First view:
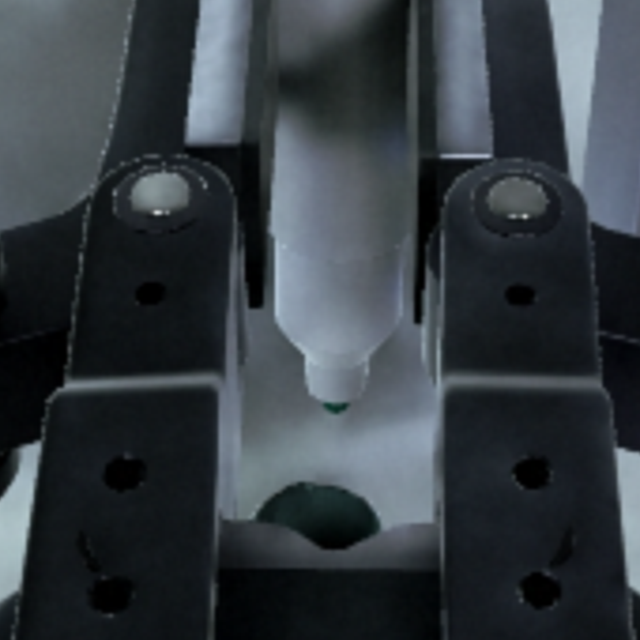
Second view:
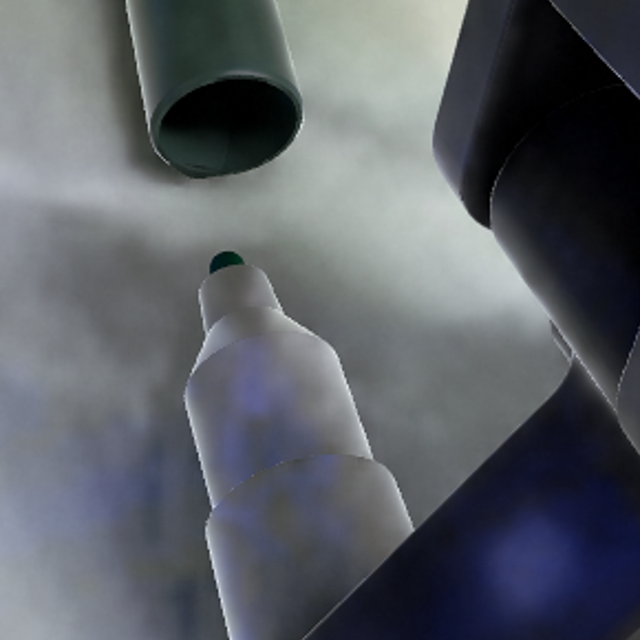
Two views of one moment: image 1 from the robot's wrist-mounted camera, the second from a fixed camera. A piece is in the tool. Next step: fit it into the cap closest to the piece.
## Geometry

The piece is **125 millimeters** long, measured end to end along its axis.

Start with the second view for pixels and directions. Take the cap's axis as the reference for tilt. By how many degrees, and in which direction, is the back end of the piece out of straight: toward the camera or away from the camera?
4°, toward the camera
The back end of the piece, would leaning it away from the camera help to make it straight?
Yes
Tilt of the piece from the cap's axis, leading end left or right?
left
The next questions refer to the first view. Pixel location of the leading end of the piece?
[335, 408]
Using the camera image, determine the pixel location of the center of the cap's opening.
[315, 527]
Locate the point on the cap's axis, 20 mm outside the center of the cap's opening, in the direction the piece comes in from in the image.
[317, 399]
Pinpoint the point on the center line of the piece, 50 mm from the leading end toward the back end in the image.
[343, 70]
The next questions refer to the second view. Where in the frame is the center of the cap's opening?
[228, 127]
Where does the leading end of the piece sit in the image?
[223, 256]
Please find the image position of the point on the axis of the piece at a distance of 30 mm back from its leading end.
[300, 508]
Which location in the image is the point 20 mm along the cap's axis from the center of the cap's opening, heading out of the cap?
[261, 276]
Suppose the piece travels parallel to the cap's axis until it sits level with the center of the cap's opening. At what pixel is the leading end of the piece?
[198, 132]
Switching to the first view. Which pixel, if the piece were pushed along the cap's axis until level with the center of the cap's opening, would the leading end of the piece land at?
[334, 515]
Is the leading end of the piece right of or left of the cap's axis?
right
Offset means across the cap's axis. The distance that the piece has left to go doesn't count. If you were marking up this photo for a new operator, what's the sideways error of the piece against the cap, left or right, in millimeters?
Right, 2.3 mm
